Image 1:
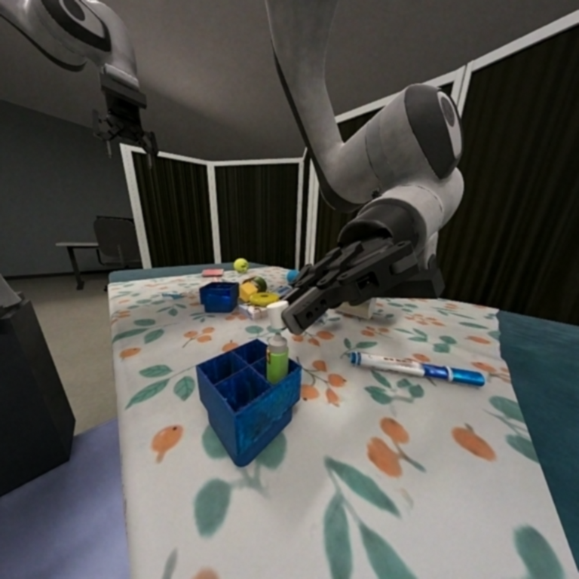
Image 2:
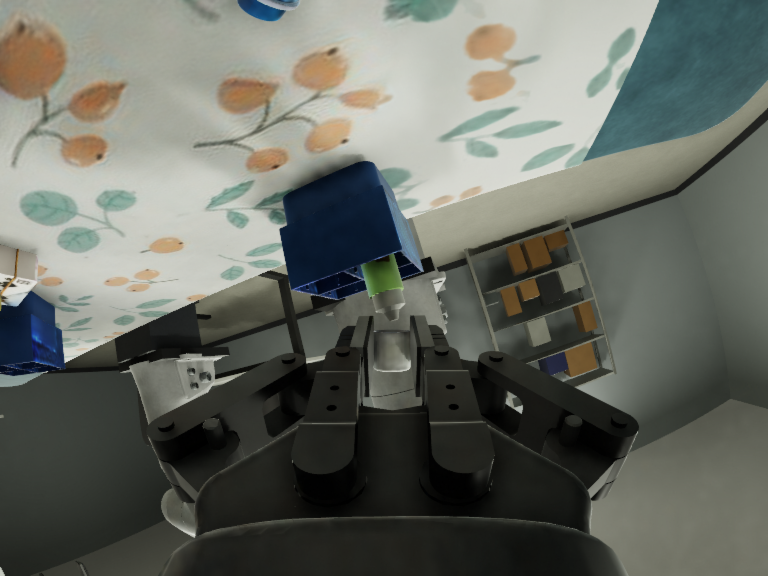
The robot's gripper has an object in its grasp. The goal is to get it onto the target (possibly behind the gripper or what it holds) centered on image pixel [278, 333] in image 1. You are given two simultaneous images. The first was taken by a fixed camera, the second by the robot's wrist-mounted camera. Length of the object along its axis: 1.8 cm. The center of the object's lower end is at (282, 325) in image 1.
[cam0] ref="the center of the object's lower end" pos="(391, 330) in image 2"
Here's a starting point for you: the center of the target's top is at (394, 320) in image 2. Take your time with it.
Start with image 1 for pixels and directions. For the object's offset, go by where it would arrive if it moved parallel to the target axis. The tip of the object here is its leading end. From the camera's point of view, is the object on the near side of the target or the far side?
The far side.
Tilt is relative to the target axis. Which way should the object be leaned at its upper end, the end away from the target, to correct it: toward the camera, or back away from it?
Toward the camera
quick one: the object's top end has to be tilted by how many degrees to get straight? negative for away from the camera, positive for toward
+9.6°
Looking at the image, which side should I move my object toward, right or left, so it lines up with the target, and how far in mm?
Left, 3.2 mm
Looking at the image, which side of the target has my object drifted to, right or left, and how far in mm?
Right, 3.2 mm
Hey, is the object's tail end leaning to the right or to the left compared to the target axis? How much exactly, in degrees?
14.1° left
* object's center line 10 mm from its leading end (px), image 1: (279, 313)
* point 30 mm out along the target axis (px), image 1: (278, 298)
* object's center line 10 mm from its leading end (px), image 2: (391, 351)
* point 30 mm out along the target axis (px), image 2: (410, 378)
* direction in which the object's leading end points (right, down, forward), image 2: [-0.01, -1.00, 0.05]
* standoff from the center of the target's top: 5.1 mm
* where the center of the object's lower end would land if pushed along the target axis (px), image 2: (388, 320)
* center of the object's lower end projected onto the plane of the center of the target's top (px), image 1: (282, 330)
